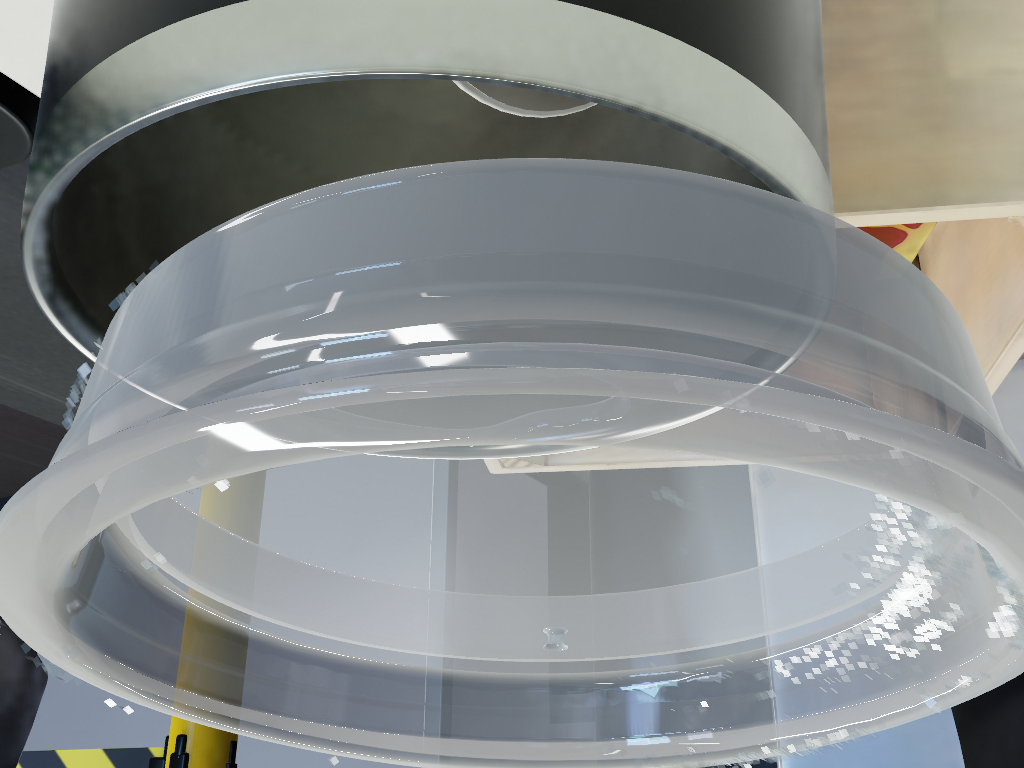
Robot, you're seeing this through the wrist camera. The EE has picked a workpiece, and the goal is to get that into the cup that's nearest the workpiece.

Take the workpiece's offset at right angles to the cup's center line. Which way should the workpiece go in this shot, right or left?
It should go left.
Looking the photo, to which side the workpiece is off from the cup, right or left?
Right
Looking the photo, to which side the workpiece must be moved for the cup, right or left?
Left
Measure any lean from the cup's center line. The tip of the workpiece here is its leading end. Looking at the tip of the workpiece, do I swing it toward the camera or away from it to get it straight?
Toward
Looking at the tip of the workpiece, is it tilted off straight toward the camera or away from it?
Away
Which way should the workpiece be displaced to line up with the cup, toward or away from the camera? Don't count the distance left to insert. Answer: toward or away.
away
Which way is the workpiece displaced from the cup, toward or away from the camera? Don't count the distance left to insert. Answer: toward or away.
toward
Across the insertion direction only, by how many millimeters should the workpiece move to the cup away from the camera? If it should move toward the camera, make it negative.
+10.9 mm
